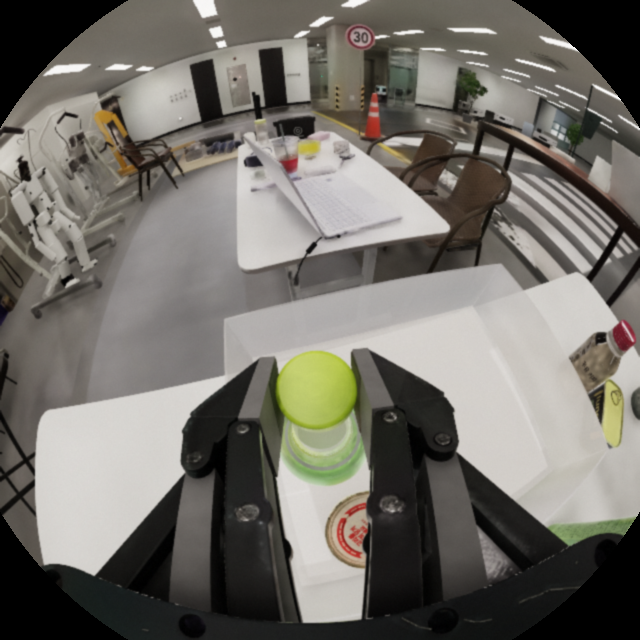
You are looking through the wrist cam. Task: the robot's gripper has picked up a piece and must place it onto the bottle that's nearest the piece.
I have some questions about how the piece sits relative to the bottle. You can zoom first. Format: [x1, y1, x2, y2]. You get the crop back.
[260, 340, 410, 490]
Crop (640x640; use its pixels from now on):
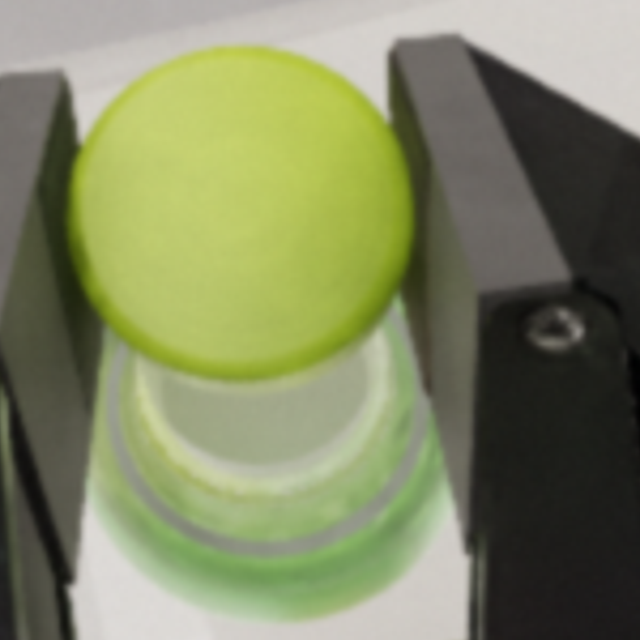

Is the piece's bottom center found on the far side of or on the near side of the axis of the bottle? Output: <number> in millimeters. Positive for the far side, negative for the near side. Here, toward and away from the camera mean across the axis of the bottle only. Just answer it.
6

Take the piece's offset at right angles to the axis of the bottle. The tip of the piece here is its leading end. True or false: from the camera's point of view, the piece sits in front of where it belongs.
False
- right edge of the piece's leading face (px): (404,206)
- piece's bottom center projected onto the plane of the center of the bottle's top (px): (255,297)
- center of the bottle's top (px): (259,350)
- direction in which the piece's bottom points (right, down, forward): [0.04, 0.48, 0.88]
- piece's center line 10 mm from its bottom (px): (239,209)
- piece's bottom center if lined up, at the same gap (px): (249,295)
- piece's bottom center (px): (245,234)
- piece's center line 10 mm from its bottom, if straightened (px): (239,194)
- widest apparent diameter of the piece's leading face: 323 px
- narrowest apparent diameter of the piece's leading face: 310 px

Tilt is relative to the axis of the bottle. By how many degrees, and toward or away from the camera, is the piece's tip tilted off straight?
8 degrees, away from the camera.

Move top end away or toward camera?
away
